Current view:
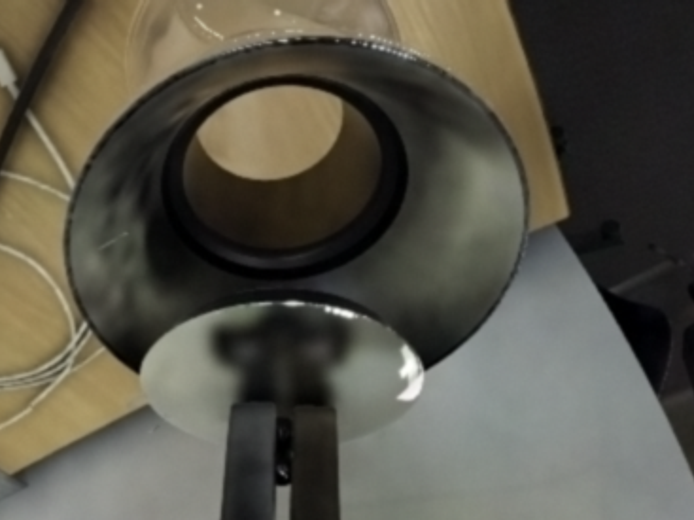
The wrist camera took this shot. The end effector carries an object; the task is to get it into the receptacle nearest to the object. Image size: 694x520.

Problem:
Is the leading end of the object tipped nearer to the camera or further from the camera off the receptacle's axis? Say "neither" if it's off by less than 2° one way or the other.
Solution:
Nearer
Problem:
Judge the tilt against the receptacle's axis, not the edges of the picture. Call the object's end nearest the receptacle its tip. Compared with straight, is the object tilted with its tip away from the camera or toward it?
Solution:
It's tilted with its tip toward the camera.
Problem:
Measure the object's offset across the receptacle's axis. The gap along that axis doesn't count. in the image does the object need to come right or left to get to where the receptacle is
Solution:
right
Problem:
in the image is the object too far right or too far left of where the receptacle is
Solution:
too far left
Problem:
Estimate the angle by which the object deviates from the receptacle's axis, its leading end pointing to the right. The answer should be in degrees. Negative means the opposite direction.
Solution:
7
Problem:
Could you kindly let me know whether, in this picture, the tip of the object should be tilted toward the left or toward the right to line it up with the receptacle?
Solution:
The tip should be tilted toward the left.
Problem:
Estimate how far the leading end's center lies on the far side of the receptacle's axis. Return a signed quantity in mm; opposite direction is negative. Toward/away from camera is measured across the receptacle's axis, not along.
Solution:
16.2
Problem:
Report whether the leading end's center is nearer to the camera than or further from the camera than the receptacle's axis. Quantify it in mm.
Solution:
Further, 16.2 mm
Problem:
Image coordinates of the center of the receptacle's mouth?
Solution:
(308, 266)
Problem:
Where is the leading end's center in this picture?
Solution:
(281, 358)
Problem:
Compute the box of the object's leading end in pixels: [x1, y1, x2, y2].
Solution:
[162, 281, 400, 414]
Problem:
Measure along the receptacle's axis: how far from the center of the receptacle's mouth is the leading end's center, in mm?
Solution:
5.8 mm
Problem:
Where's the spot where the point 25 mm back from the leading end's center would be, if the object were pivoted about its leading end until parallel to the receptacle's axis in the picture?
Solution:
(296, 474)
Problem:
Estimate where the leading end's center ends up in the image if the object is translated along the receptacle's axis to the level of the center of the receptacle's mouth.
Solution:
(278, 336)
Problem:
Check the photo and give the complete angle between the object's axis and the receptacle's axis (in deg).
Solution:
10°
